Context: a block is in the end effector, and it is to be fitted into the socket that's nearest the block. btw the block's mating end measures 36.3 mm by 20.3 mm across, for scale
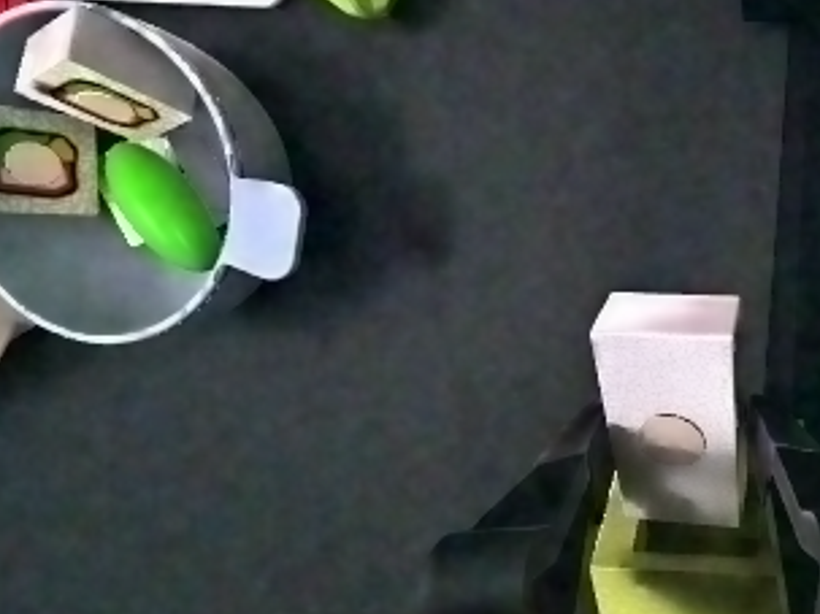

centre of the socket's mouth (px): (697, 526)
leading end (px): (687, 498)
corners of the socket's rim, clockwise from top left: (642, 497), (759, 501), (758, 558), (631, 552)
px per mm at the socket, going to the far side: 2.6
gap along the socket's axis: 1.4 mm
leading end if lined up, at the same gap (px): (697, 523)
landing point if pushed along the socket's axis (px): (687, 501)
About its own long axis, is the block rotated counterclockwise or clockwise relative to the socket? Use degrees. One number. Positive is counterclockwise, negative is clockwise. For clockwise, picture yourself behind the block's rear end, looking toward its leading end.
-4
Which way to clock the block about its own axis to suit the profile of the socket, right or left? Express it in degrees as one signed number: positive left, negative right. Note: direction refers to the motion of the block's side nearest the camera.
-4
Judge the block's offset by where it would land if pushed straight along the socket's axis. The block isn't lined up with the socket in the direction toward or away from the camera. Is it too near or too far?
Too far
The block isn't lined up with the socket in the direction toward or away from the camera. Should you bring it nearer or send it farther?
Nearer
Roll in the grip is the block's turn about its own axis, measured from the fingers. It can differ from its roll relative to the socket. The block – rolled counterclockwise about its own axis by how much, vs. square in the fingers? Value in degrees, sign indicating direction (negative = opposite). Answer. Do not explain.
-10
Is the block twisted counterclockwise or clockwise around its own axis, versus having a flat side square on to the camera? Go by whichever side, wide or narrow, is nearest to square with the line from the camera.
clockwise
